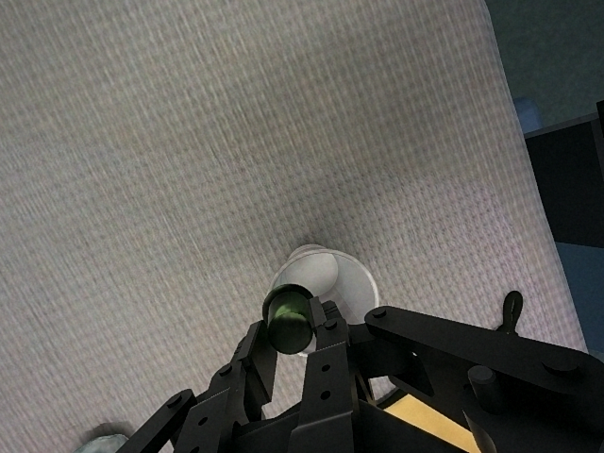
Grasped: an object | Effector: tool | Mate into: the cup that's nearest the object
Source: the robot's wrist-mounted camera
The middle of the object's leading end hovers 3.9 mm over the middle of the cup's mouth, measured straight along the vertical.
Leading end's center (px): [289, 310]
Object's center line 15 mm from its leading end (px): [290, 321]
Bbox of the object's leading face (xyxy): [262, 283, 317, 336]
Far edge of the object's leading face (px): [294, 335]
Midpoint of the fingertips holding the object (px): [292, 330]
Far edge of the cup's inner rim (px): [331, 355]
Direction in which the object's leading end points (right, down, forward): [-0.06, -0.09, 0.99]
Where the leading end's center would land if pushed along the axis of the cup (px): [289, 307]
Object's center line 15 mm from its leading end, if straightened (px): [290, 321]

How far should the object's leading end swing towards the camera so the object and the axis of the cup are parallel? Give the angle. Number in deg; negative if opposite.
-0.3

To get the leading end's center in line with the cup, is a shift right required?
Yes

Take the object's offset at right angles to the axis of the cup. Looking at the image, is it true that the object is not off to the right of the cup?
Yes
